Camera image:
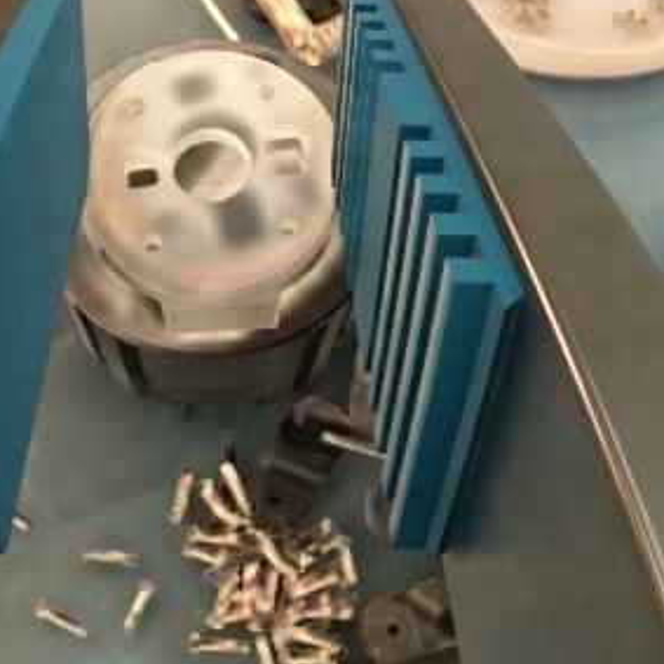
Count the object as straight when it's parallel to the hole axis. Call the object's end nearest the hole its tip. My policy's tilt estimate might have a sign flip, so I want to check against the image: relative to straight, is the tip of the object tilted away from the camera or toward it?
The tip is tilted away from the camera.

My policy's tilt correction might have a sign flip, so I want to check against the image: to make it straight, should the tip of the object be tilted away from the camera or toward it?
The tip should be tilted toward the camera.

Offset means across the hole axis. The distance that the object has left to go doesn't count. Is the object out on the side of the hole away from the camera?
No
